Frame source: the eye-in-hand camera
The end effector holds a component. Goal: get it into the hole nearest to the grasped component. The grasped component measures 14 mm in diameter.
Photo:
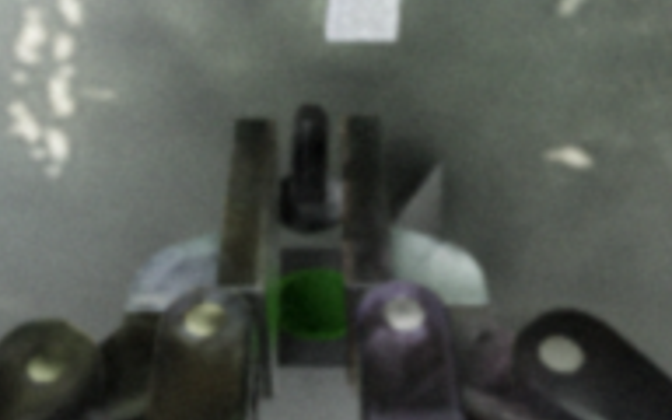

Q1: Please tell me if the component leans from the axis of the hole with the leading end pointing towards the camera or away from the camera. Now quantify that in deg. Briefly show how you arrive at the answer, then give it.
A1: Leading end at (307, 219)
20 mm back along its center line: (309, 120)
If it were straight, that would be at (307, 116)
The difference has a component of 4.2 px towards the camera
At about 3.22 px/mm, that's 4.2 / 3.22 = 1.3 mm
Its back end leans asin(1.3 / 20) = 4° that way, so its leading end points away from the camera
=> 4° away
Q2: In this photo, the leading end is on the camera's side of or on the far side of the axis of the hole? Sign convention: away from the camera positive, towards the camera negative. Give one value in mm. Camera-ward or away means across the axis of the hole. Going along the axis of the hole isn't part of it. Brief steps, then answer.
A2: Leading end at (307, 219), hole at (317, 302)
Gap along the axis ≈ 15.4 mm
Pushed straight in, it lands at (308, 294)
Its miss has a component of 8.9 px away from the camera
Scale that way ≈ 4.02 px/mm
Offset = 8.9 / 4.02 = 2.2 mm
=> +2.2
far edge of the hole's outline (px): (317, 273)
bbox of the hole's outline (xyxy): [275, 274, 360, 333]
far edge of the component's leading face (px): (307, 197)
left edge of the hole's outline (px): (274, 303)
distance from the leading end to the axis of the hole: 2.8 mm
